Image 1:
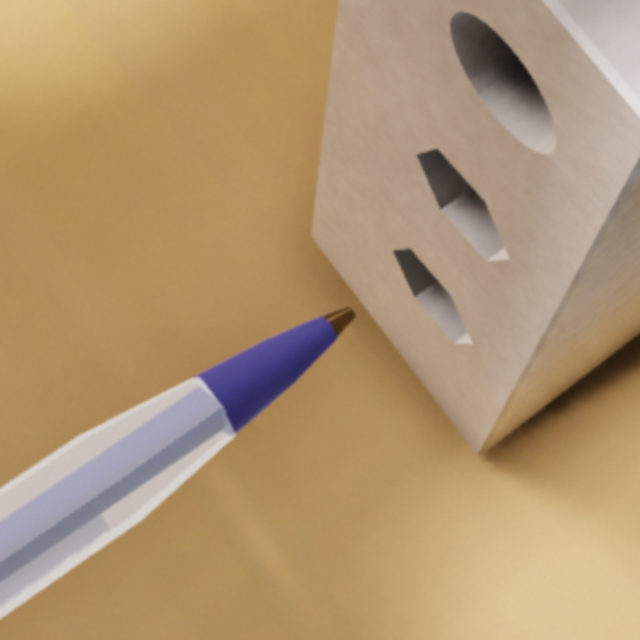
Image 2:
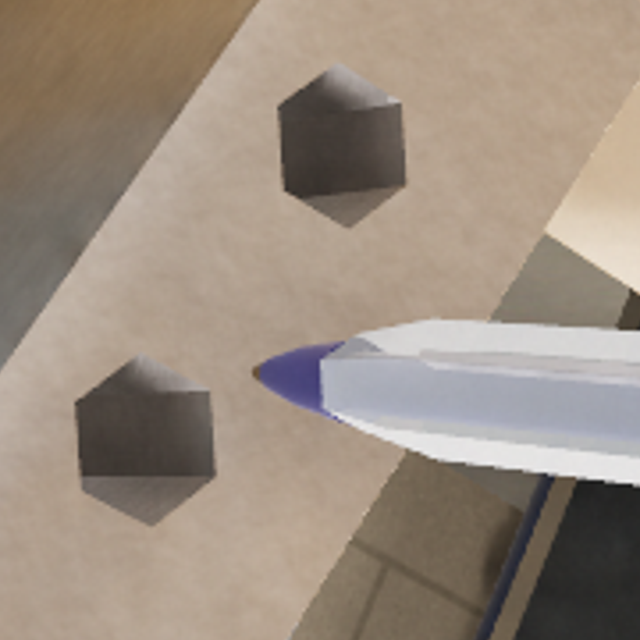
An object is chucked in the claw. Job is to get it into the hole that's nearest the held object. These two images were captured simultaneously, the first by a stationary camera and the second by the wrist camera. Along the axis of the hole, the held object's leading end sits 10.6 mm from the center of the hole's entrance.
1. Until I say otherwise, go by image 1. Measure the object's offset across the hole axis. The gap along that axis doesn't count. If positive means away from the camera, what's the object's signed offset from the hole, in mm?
+4 mm
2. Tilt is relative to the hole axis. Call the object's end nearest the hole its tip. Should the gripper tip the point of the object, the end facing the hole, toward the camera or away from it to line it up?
Toward the camera
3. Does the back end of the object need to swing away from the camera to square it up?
Yes
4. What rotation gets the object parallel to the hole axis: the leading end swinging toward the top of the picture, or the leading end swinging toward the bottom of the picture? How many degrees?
up, 1°
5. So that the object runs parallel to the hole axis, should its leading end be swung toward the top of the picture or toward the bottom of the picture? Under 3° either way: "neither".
neither
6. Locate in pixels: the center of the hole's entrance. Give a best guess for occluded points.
(462, 206)
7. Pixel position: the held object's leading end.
(353, 310)
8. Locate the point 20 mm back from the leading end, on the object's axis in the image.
(133, 461)
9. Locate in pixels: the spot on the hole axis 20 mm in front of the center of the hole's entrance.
(247, 359)
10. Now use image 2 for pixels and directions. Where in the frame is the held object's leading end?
(257, 372)
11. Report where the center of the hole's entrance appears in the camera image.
(146, 440)
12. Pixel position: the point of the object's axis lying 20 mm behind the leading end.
(417, 387)
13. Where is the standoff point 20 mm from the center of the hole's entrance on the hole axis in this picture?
(304, 437)
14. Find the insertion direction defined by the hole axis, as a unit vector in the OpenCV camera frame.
[-0.62, 0.01, 0.78]
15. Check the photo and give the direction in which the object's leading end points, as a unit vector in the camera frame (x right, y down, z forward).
[-0.59, -0.06, 0.81]
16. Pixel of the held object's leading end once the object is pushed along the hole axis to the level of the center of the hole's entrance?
(176, 376)
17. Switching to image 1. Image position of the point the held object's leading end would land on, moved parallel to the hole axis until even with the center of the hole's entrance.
(462, 232)
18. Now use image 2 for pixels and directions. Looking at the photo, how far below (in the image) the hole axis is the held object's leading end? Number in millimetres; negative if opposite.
-4
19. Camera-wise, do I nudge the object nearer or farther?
nearer
